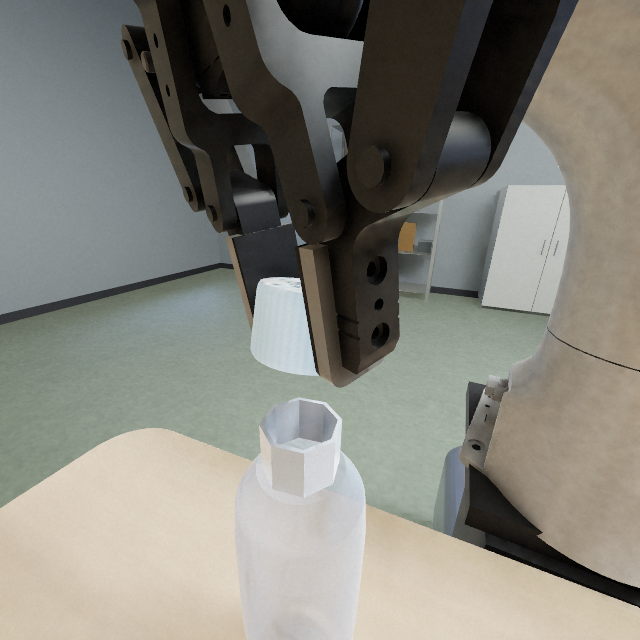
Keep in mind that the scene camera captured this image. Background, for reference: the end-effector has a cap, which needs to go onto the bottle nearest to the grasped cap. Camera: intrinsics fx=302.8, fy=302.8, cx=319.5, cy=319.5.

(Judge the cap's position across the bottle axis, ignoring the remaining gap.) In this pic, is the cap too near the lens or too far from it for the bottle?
Too far
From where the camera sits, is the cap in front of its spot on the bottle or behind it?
behind
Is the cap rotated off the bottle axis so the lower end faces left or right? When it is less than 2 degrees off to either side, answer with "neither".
Left
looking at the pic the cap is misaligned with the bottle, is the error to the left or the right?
to the right
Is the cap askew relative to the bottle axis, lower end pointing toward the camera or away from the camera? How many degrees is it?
6 degrees toward
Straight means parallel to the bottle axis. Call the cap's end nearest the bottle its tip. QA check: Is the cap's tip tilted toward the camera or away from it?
The tip is tilted 6° toward the camera.
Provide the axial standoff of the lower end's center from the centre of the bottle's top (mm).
25.1
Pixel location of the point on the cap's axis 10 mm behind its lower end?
(307, 323)
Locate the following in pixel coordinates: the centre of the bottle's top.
(301, 421)
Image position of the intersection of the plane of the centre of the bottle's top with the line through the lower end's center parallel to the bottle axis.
(303, 416)
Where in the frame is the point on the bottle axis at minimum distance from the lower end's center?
(301, 357)
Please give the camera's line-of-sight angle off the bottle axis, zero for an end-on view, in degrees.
51
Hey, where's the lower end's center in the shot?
(303, 353)
